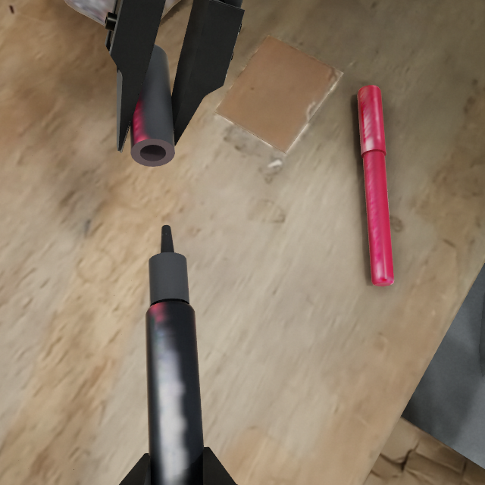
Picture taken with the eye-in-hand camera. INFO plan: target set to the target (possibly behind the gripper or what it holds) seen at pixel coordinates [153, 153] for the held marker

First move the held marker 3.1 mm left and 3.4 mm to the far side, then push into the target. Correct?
Yes. It's already straight, so go ahead.
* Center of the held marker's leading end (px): (166, 226)
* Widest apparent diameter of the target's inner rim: 26 px
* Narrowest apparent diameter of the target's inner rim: 16 px
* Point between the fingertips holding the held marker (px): (177, 451)
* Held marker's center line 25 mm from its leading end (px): (169, 299)
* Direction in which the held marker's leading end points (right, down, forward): [-0.11, -0.87, 0.48]
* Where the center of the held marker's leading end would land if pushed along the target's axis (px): (161, 146)
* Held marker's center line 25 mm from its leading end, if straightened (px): (170, 298)
